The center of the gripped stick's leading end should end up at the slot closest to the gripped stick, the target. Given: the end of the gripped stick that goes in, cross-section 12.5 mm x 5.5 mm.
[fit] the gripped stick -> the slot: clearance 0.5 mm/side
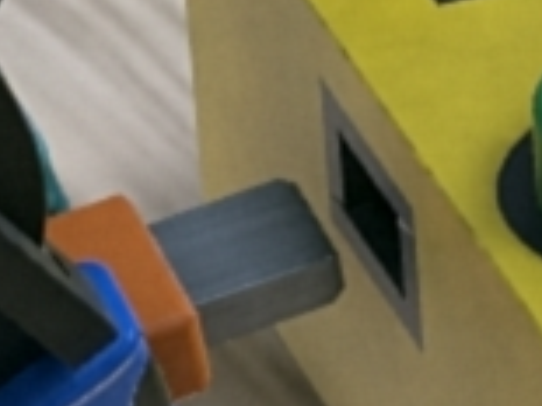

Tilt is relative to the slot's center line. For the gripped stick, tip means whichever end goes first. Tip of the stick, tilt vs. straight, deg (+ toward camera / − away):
5°
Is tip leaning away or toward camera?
toward
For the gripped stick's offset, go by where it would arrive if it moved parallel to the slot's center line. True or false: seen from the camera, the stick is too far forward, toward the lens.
False
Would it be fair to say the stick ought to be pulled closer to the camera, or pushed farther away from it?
pulled
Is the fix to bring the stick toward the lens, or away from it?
Toward the lens, 4.6 mm.
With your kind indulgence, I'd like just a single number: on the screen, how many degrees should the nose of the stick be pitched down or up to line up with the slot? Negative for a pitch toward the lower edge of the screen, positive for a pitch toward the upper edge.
-6°
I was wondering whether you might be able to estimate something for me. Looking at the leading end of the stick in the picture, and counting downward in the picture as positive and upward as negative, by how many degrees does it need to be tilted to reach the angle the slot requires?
+6°
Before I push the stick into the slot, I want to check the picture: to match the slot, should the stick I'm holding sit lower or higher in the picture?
higher
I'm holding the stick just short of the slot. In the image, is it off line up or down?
down
